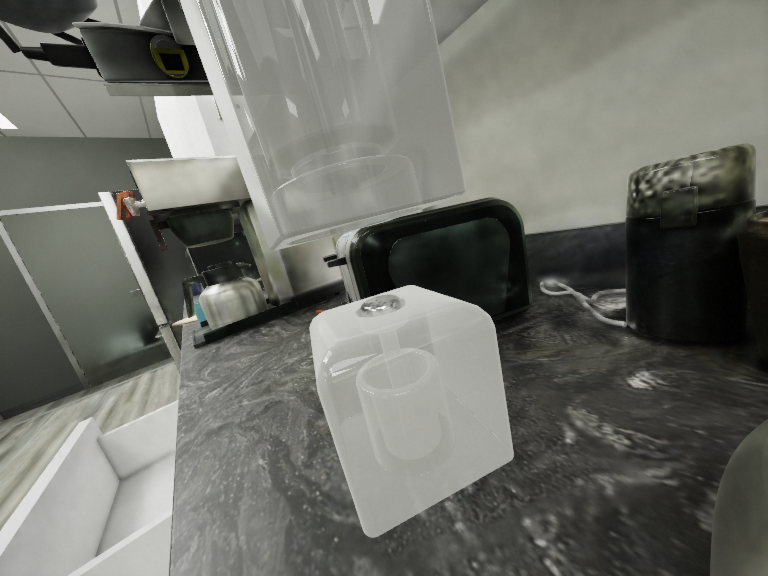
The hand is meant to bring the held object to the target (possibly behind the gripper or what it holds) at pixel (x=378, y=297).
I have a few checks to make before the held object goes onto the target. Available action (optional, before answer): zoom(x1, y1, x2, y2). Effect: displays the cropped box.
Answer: zoom(210, 30, 530, 350)
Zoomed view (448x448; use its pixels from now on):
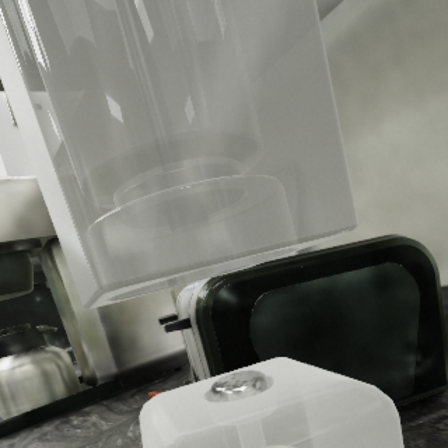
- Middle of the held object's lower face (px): (204, 275)
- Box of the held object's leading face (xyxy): [83, 226, 368, 311]
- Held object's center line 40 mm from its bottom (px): (143, 64)
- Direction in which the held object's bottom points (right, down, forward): [0.26, 0.94, 0.21]
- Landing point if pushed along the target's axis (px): (229, 374)
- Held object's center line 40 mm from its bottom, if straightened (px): (150, 61)
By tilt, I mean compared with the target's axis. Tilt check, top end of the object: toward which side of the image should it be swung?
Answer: Right
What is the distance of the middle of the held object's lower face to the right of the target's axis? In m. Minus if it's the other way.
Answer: -0.0016
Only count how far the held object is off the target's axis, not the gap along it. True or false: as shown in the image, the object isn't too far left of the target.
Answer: False
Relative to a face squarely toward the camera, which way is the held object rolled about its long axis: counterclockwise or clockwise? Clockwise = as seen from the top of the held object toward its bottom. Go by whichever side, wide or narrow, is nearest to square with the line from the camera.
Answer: Counterclockwise
